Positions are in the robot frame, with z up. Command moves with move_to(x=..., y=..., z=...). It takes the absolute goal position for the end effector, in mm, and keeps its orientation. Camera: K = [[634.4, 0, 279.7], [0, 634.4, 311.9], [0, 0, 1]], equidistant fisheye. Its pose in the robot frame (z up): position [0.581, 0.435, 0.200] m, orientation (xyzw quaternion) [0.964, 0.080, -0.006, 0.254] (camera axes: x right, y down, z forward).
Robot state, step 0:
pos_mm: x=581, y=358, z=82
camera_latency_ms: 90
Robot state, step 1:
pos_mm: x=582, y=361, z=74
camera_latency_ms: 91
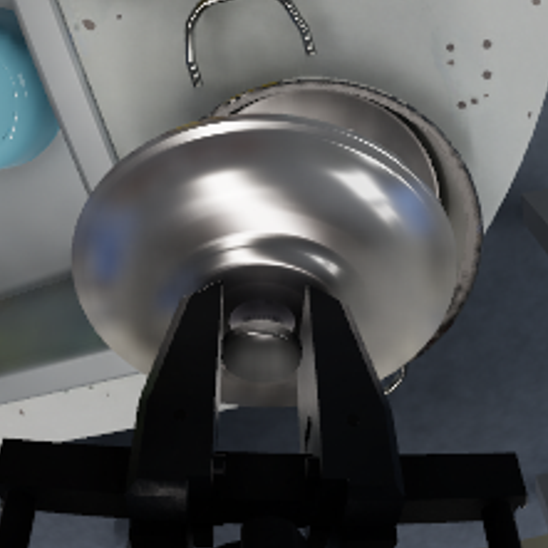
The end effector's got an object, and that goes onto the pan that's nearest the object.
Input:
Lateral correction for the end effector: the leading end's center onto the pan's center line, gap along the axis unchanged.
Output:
move_to(x=595, y=363, z=74)
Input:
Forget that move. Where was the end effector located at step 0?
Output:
x=581, y=358, z=82
